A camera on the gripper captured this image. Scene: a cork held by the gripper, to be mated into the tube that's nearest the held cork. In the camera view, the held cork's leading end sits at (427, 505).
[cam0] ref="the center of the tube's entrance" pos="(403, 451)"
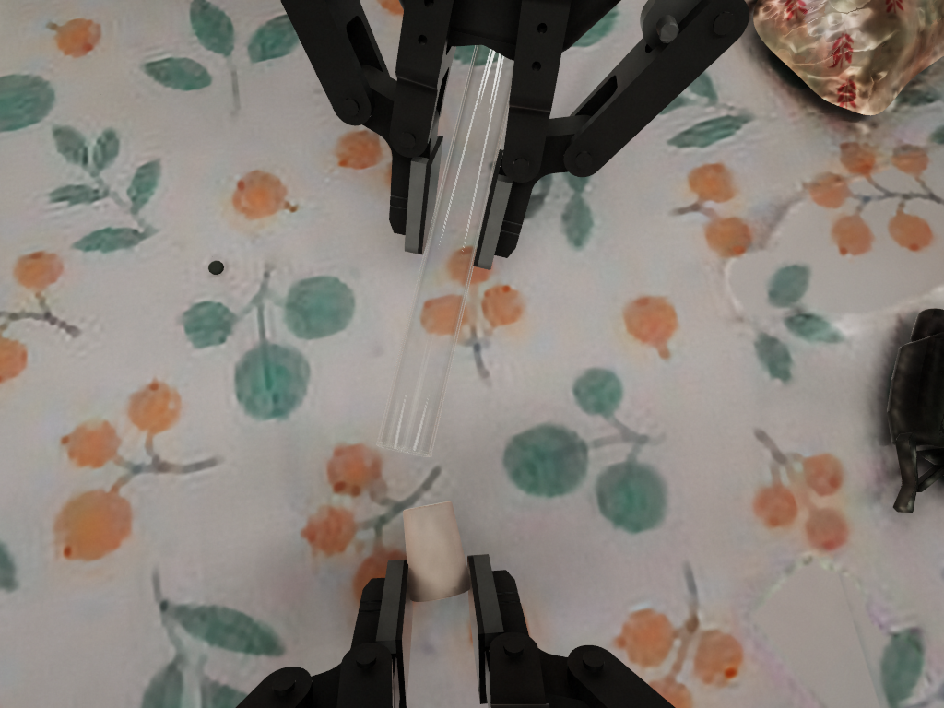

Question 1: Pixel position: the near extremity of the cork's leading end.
(427, 505)
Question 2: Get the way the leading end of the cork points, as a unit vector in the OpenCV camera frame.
[-0.18, -0.96, 0.23]
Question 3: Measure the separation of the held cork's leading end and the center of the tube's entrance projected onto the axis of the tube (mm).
15.7
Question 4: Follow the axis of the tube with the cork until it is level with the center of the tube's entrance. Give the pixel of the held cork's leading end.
(437, 457)
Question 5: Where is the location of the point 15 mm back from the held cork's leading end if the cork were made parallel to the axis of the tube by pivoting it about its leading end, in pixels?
(416, 553)
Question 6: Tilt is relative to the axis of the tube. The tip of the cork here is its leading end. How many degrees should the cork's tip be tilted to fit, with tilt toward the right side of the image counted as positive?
22°
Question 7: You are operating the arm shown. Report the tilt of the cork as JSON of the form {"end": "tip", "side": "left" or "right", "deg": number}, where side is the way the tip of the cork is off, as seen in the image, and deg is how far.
{"end": "tip", "side": "left", "deg": 22}
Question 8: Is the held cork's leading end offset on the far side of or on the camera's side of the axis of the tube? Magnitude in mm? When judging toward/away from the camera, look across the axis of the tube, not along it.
Hard to tell from this view: somewhere between 31.0 mm to the camera's side and 8.0 mm to the camera's side. A closer look or another angle would help.
